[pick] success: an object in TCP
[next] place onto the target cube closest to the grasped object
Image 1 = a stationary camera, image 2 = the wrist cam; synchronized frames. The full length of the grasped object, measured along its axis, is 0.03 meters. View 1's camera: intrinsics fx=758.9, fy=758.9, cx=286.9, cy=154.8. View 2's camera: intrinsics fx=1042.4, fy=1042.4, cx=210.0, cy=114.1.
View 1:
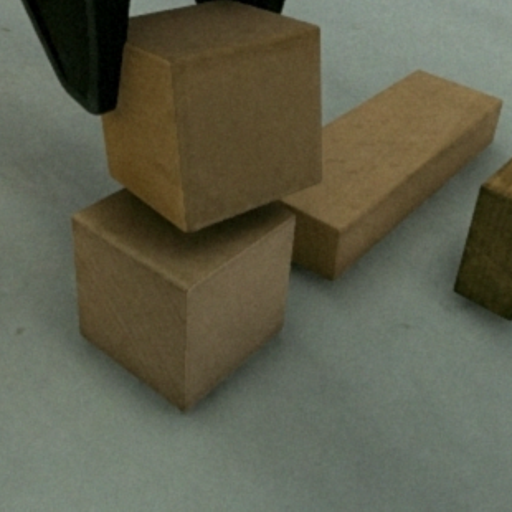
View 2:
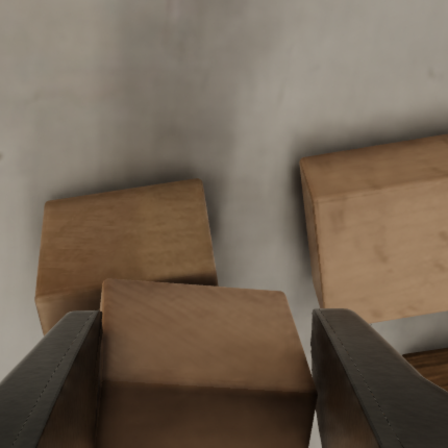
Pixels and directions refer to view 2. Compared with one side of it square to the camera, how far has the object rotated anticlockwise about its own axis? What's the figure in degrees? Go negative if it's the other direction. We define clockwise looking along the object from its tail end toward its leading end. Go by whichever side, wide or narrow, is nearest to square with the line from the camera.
-12
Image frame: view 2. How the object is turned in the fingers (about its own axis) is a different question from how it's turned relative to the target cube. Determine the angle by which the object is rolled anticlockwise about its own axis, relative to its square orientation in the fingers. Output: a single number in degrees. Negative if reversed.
-8
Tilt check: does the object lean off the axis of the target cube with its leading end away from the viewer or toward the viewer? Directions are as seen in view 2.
away
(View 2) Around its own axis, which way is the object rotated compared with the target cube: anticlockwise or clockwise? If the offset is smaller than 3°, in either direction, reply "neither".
clockwise
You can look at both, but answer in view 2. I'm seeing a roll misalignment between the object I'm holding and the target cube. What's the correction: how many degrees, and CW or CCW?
15° CCW
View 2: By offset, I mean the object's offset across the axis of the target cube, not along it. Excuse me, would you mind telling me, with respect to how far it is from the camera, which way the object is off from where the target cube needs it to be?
Too near the camera
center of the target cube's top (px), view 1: [186, 213]
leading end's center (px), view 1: [214, 180]
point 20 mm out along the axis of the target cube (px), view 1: [188, 118]
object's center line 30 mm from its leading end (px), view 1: [202, 25]
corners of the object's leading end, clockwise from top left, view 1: [107, 176], [235, 136], [324, 183], [186, 236]
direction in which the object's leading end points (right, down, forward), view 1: [0.03, 0.91, 0.41]
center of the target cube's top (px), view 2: [138, 355]
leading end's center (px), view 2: [184, 363]
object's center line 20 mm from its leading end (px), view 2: [193, 436]
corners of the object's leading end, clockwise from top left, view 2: [103, 275], [285, 289], [260, 445], [86, 435]
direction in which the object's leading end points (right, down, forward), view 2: [-0.09, -0.31, 0.95]
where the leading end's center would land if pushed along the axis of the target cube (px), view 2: [183, 348]
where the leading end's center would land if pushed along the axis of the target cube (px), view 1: [213, 196]
